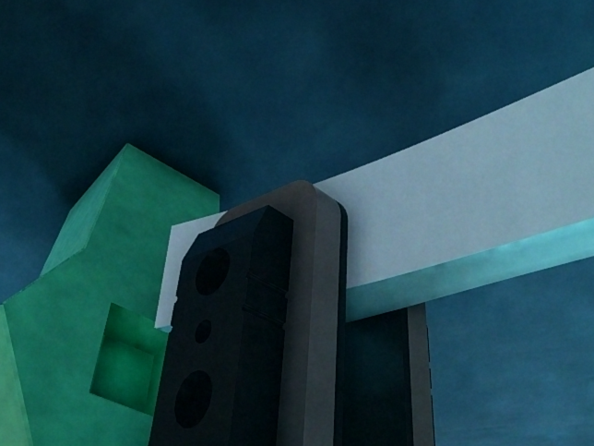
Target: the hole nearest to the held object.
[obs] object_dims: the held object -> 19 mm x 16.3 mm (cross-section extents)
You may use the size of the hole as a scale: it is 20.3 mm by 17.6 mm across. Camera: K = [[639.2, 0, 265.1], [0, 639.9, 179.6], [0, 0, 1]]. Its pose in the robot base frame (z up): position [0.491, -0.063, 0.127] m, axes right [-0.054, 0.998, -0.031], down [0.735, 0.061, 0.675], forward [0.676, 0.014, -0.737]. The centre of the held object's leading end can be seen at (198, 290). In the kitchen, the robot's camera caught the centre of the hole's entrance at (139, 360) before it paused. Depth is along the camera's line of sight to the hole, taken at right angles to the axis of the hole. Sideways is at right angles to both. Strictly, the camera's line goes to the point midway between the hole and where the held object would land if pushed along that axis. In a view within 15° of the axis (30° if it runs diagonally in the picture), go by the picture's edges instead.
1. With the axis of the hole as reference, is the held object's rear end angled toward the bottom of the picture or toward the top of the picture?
Down

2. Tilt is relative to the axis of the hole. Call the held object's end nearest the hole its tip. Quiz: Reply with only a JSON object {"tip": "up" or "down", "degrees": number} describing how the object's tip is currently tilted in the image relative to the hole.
{"tip": "up", "degrees": 14}

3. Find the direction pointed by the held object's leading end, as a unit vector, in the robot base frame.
[0.69, -0.70, -0.19]

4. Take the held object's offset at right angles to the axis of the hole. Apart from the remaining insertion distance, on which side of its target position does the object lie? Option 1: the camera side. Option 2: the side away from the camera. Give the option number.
1

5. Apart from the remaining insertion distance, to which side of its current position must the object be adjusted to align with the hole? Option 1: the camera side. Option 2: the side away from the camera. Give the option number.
2

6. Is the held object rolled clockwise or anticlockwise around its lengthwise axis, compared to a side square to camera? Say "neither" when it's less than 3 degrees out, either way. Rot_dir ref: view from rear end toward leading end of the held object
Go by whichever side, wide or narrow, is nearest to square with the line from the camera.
Clockwise

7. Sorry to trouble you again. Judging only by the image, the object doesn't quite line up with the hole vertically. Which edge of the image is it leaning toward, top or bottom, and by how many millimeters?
Top, 3 mm

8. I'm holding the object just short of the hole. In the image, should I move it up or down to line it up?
down

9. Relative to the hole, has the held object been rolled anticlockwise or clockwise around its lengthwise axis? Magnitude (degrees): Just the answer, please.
8 degrees anticlockwise

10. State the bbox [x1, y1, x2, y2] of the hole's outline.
[88, 302, 182, 422]

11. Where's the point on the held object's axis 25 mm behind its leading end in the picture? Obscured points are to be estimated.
(305, 252)

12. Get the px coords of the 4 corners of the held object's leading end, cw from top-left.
(171, 226), (236, 259), (226, 355), (154, 327)

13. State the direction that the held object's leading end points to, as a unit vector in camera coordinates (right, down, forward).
[-0.73, 0.34, 0.60]

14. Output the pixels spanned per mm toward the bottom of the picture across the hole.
5.0

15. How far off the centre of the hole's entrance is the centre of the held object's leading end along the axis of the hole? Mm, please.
25 mm

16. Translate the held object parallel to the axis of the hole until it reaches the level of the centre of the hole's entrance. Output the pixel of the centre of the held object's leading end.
(127, 350)
